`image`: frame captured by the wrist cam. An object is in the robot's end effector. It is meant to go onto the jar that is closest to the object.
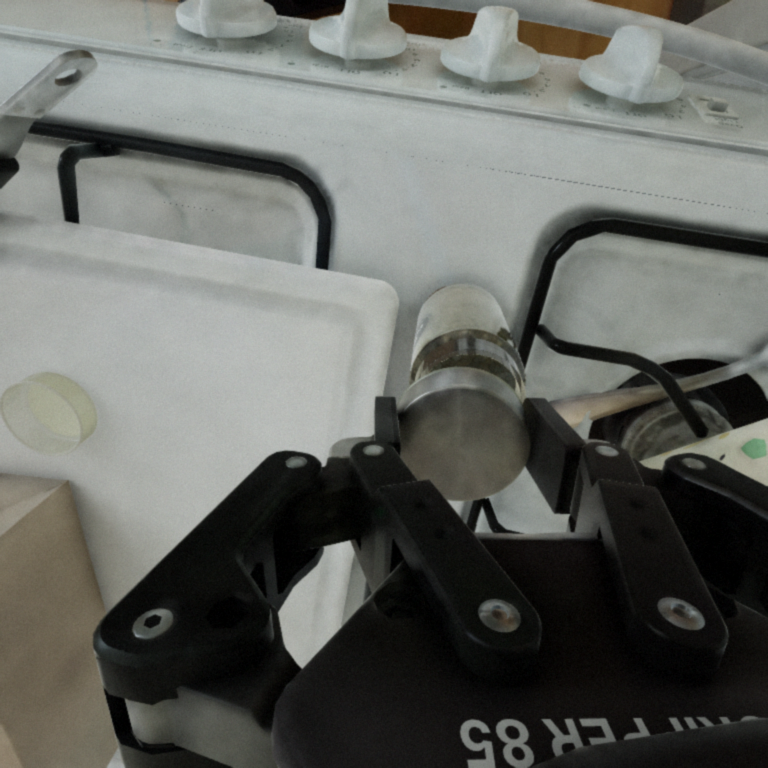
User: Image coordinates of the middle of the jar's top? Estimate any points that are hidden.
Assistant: [468, 401]
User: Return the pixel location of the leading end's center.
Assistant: [458, 425]
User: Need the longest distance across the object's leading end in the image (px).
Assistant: 133 px
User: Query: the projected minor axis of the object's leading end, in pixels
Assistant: 113 px
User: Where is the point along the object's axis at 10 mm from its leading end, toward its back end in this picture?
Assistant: [459, 441]
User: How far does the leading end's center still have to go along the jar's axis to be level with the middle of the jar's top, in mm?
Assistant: 3.7 mm
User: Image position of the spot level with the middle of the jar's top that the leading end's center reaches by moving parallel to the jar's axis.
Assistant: [458, 420]
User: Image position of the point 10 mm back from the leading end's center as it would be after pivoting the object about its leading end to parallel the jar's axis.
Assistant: [459, 441]
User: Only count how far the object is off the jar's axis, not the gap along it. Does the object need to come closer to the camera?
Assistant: Yes.
